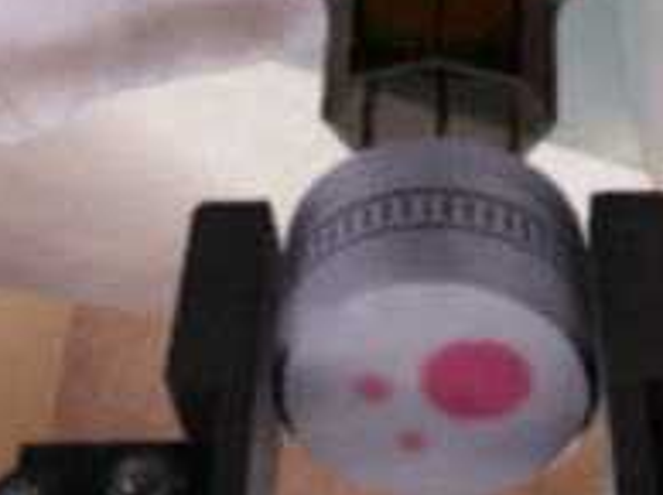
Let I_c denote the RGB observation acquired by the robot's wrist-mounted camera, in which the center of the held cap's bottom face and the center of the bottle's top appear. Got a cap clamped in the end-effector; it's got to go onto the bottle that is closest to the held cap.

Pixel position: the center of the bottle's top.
x=438, y=122

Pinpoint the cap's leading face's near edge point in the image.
x=437, y=136

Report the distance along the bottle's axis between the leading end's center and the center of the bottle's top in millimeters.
14.2 mm

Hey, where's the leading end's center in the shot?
x=434, y=257

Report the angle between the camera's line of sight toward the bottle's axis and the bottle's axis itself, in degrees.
59.7

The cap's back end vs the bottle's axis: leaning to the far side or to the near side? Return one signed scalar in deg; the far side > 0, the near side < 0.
-23.9

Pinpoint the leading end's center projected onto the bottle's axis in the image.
x=433, y=250

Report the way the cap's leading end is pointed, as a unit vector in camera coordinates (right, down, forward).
[0.07, -0.55, 0.83]

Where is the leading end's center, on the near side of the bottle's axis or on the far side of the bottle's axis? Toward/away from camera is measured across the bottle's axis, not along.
far side

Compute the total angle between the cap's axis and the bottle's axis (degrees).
23.9
